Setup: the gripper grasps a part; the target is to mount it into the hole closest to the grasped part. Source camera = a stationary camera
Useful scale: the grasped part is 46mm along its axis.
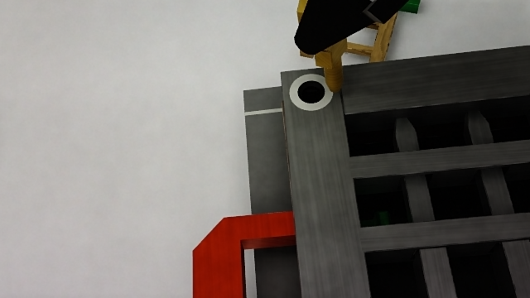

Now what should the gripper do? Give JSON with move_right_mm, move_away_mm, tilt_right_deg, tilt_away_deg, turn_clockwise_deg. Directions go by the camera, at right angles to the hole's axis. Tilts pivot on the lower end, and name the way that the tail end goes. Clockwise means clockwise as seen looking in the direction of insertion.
{"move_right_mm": -8.1, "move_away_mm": 1.3, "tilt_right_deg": 5, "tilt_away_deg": -16, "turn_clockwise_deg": 0}
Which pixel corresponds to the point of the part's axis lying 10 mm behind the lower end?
[332, 65]
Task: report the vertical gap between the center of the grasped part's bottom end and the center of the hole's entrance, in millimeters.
3.4
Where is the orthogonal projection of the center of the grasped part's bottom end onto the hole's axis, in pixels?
[311, 86]
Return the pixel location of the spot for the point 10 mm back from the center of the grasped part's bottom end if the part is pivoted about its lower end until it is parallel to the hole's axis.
[335, 72]
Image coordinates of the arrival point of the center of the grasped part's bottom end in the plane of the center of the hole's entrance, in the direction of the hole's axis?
[335, 94]
